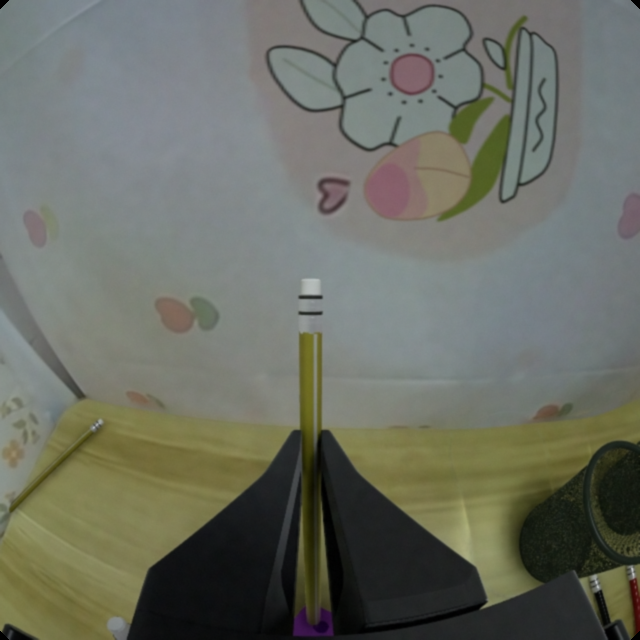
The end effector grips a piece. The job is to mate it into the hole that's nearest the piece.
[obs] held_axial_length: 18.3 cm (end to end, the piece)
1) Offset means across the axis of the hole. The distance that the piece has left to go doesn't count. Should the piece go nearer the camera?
Yes

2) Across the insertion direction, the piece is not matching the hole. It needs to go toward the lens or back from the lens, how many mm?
Toward the lens, 4.6 mm.

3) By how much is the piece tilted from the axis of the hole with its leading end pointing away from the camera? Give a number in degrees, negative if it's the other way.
-5

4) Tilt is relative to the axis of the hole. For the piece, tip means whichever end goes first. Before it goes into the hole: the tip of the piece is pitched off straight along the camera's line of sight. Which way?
Toward the lens

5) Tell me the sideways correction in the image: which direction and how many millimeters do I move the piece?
Right, 4.2 mm
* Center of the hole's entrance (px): [321, 626]
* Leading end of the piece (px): [313, 620]
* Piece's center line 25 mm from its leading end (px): [313, 599]
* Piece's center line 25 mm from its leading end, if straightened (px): [313, 602]
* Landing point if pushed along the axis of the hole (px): [313, 620]
